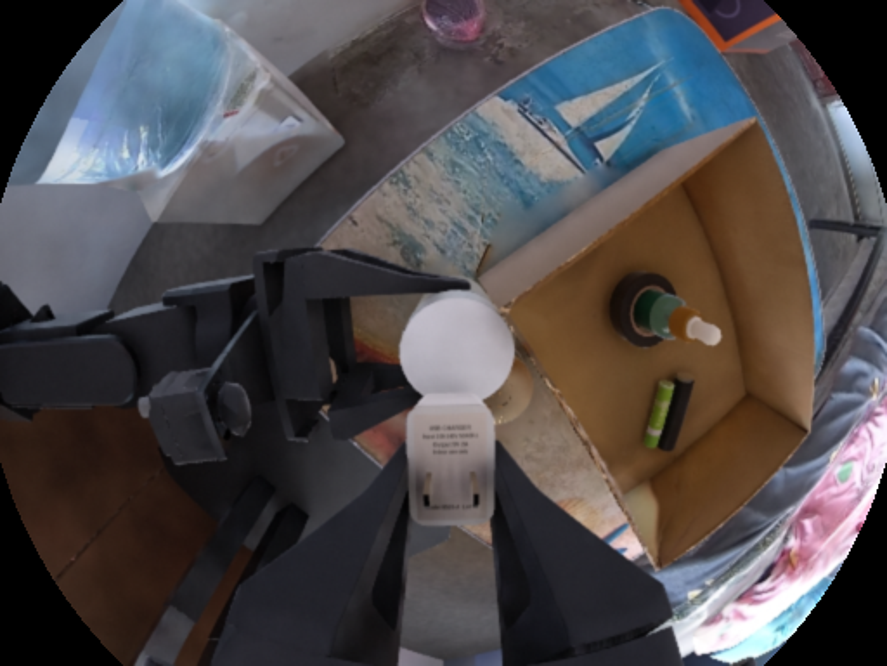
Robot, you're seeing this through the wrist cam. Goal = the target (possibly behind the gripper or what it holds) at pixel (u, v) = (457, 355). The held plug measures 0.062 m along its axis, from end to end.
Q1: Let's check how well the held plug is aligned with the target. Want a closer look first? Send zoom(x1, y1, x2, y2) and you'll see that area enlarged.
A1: zoom(350, 226, 790, 666)
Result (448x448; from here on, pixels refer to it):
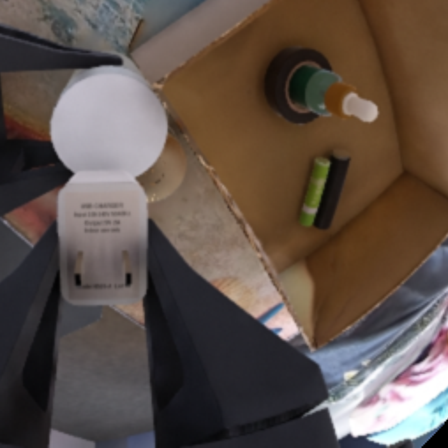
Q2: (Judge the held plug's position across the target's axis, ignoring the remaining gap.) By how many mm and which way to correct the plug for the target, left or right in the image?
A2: 3.5 mm right
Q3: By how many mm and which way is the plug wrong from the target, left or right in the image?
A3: 3.5 mm left
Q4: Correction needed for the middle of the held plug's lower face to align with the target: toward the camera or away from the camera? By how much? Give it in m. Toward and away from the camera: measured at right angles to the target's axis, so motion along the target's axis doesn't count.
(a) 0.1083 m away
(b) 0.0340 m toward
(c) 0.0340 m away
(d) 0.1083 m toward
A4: b
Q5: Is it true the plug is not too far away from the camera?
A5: No
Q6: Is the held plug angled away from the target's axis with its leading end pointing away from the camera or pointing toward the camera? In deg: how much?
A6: 22° away
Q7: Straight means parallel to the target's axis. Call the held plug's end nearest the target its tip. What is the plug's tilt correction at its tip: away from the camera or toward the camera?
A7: The tip needs 22° toward the camera.
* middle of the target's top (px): (109, 132)
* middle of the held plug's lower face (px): (102, 214)
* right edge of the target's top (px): (167, 130)
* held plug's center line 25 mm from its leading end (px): (102, 228)
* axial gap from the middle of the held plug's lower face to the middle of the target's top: 0.0115 m
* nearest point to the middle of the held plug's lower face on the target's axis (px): (109, 142)
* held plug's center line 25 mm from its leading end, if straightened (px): (102, 251)
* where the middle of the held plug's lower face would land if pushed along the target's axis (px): (102, 200)
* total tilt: 22°
